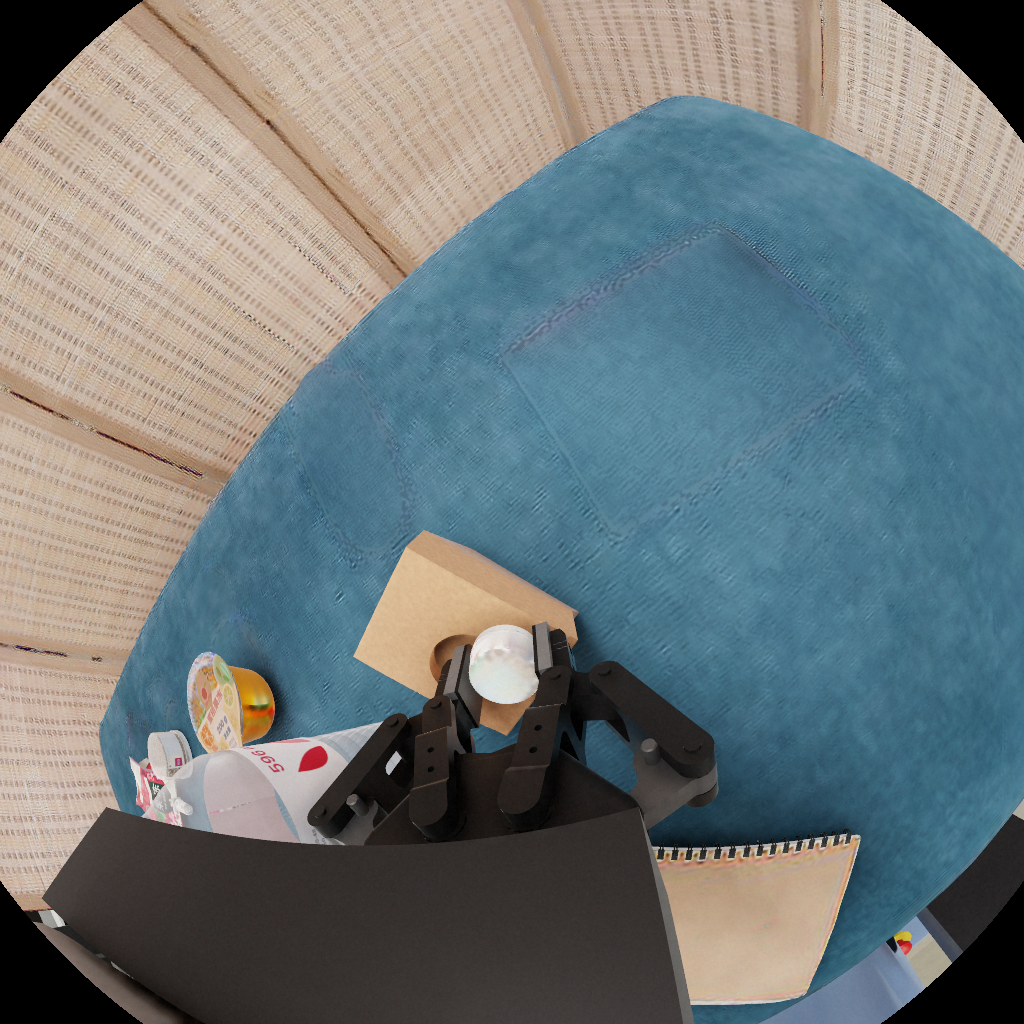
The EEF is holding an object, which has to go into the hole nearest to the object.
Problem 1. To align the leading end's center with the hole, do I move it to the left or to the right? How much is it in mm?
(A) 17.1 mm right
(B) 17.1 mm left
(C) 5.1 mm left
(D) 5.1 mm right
B
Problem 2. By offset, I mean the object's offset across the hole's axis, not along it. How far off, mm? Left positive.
-17.1 mm
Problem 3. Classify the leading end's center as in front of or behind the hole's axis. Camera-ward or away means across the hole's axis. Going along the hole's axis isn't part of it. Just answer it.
In front
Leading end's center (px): [506, 653]
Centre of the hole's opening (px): [467, 667]
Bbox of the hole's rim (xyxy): [429, 634, 505, 698]
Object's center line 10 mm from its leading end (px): [505, 665]
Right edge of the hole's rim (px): [505, 675]
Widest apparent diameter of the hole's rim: 77 px
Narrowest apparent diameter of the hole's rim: 62 px
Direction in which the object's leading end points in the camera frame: [0.03, -0.24, 0.97]
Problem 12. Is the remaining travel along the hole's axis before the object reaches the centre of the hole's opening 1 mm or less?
No
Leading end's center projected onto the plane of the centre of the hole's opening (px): [507, 644]
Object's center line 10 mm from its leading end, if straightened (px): [505, 664]
